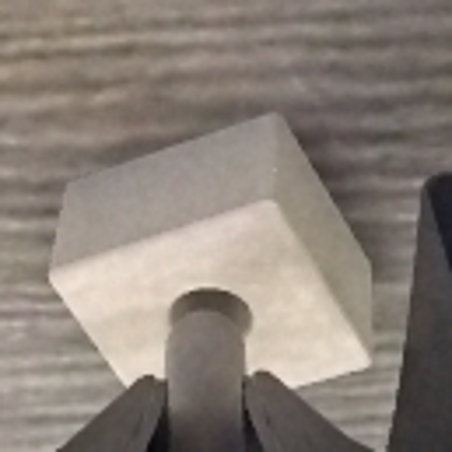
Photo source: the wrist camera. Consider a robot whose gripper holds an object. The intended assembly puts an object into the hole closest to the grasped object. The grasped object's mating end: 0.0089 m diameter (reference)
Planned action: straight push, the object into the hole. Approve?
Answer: Not yet. Tilt the object's back end 2° left and 28° away from the camera, pivoting on its leading end. Shift the object 9.3 mm away from the camera. Then push it straight in.
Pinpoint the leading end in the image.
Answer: (205, 349)
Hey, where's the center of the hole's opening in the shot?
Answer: (210, 321)
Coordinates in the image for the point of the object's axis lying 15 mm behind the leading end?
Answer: (205, 413)
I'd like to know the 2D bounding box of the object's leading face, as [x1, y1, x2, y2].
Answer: [165, 308, 245, 390]
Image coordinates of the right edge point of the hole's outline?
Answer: (252, 325)
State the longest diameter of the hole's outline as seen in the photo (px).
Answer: 82 px
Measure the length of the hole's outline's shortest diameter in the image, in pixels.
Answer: 58 px
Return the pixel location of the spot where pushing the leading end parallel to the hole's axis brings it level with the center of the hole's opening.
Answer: (212, 264)
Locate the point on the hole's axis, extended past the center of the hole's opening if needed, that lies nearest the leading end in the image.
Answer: (203, 407)
